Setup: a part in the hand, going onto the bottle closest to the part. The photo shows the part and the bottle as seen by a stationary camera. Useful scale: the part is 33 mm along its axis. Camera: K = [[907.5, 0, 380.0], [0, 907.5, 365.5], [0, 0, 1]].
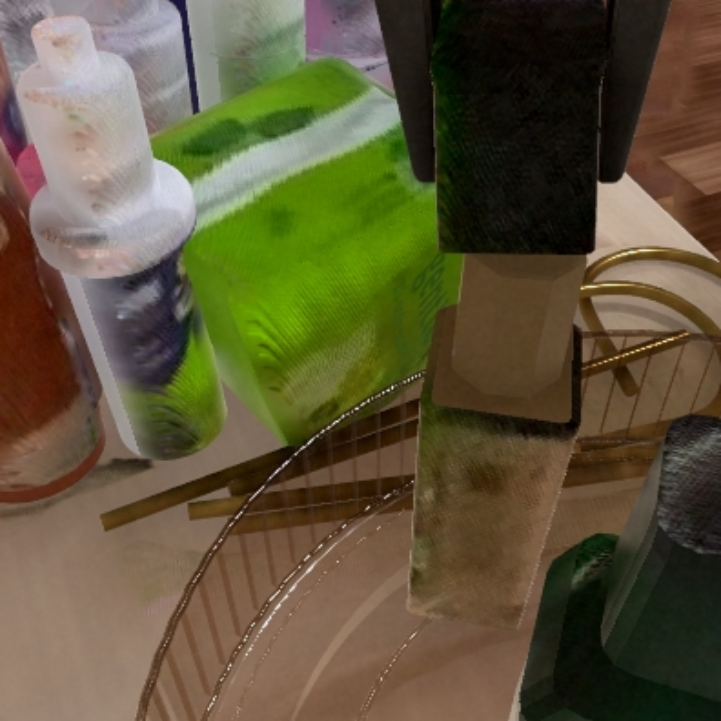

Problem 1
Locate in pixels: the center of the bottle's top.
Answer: (525, 241)
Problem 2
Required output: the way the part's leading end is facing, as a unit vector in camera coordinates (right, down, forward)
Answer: [0.10, 0.71, 0.70]
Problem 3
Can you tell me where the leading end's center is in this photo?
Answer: (518, 202)
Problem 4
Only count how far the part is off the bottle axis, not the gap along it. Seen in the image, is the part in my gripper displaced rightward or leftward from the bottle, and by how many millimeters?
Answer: Leftward, 3 mm
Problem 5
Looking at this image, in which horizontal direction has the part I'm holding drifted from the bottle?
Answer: To the left.
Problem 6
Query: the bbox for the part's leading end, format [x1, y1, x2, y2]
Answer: [436, 157, 595, 255]
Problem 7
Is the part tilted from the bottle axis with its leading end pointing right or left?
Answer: Right
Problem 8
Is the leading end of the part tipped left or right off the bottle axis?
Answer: Right
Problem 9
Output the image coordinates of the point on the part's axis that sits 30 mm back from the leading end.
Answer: (519, 49)
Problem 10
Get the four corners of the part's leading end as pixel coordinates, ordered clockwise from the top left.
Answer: (452, 158), (592, 157), (595, 255), (436, 253)
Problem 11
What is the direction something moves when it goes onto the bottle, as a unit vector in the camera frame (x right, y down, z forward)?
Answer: [-0.03, 0.71, 0.70]
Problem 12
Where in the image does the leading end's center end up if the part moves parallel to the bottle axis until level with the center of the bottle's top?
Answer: (515, 219)
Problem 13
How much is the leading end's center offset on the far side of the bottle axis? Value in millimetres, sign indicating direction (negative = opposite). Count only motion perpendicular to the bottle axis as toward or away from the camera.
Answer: 7
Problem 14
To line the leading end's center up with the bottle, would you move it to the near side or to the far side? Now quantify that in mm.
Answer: Near side, 7 mm
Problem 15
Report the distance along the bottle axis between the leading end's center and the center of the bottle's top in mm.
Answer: 4 mm
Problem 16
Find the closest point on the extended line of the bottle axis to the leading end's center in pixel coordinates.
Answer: (528, 225)
